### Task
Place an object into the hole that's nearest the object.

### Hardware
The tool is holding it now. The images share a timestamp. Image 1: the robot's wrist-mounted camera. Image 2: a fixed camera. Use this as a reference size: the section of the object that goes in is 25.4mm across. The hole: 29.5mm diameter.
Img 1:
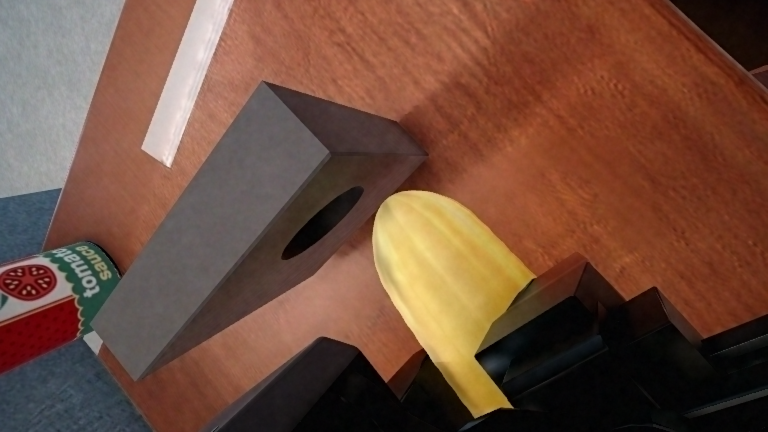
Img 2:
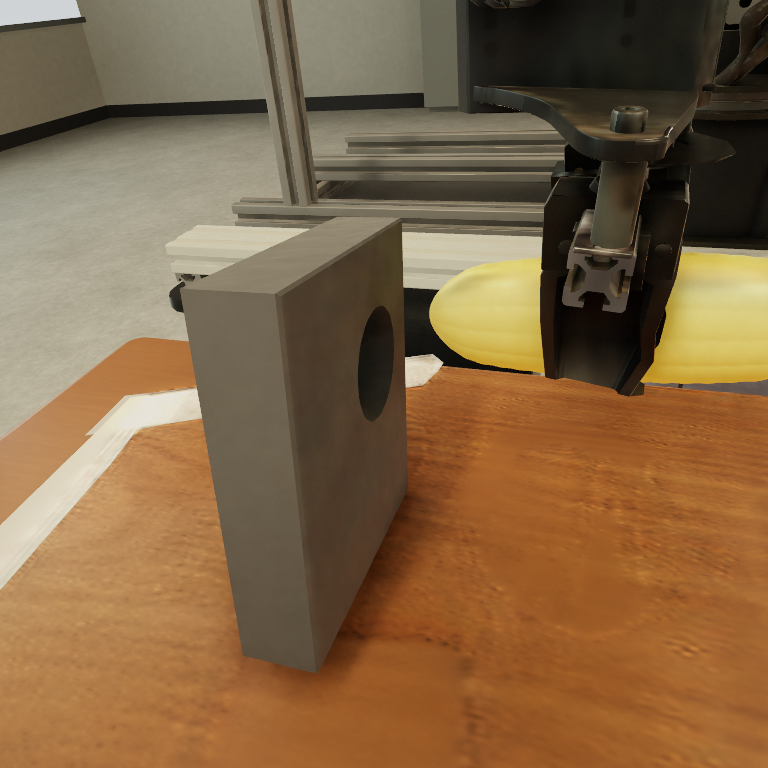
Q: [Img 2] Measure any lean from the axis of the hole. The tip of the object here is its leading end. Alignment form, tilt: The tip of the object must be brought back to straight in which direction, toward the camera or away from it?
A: The tip must be brought back 3° toward the camera.

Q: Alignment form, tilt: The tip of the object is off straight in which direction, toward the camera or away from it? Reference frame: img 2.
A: The tip is off straight by 3° away from the camera.

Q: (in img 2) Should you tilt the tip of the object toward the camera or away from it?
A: toward

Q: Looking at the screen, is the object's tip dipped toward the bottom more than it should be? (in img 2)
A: Yes

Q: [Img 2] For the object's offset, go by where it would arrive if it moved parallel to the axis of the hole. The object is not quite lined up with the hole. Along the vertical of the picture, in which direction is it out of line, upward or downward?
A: Upward

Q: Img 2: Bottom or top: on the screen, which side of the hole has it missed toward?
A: top

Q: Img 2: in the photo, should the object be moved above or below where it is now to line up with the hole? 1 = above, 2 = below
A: 2

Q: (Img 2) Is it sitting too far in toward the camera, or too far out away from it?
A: Too far out away from it
